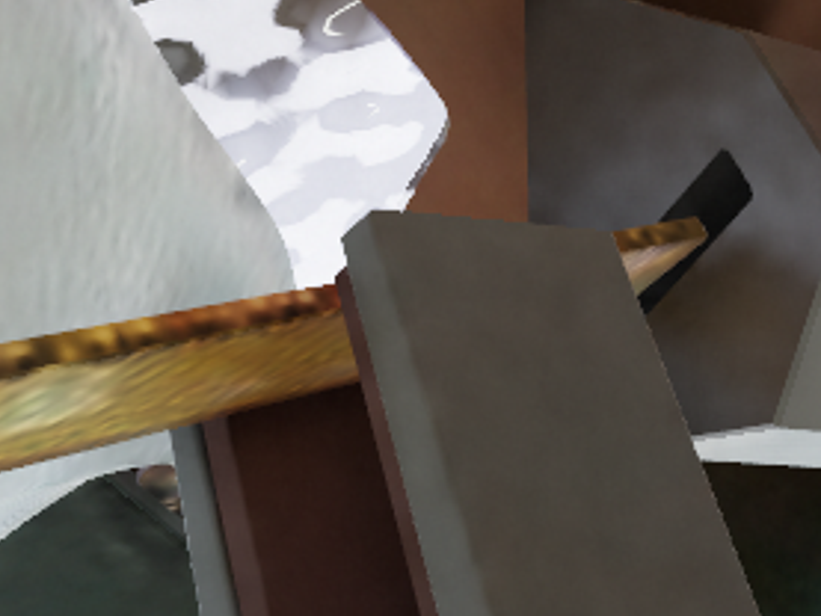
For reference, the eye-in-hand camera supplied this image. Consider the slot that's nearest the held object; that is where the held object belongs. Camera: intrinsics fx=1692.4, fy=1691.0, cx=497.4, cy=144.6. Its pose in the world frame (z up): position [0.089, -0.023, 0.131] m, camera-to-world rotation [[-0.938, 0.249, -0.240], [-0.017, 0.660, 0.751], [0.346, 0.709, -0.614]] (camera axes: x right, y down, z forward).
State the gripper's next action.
Swing the held object's rear end 13° up in the image and 9° away from the camera, pivoting on its leading end. Roll it 10° counterclockwise, as seen from its rear end. Move the held object 0.0022 m up in the image. Then guide it straight in.
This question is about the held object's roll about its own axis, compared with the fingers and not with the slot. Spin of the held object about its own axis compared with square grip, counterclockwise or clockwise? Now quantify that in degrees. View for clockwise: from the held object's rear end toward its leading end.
2° counterclockwise
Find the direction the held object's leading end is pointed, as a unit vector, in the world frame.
[-0.84, 0.48, -0.27]
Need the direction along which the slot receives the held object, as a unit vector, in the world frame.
[-0.83, 0.55, 0.00]
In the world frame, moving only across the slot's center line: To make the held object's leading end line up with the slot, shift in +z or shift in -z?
-z
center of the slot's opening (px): [673, 244]
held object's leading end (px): [654, 268]
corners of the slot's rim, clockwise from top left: [725, 144], [755, 195], [623, 340], [598, 289]
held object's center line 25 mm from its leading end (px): [435, 317]
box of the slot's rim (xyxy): [598, 144, 755, 340]
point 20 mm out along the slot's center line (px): [483, 212]
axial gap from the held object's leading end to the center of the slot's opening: 0.0016 m
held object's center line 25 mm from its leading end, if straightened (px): [406, 229]
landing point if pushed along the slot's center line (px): [668, 270]
